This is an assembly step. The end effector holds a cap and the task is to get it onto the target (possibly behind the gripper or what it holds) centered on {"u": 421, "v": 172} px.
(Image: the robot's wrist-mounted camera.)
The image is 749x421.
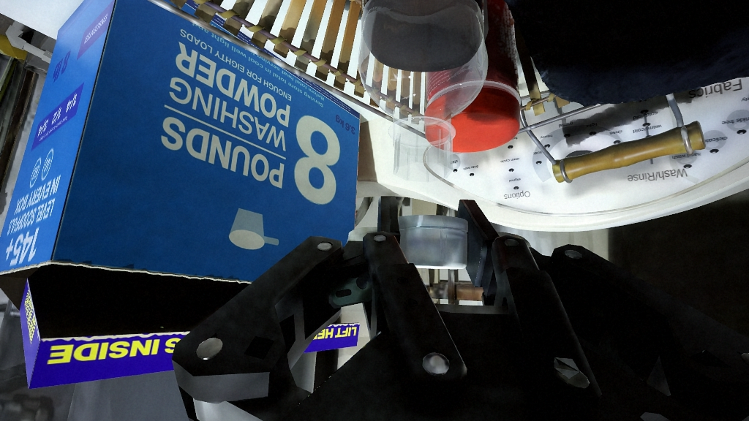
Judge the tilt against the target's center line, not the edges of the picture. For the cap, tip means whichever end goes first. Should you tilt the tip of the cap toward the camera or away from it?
away
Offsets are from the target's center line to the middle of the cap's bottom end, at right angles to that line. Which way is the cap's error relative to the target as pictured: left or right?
Right
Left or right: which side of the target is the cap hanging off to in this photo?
right
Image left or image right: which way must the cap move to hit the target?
Image left
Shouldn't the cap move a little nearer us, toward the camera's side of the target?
No
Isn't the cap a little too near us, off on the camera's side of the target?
Yes
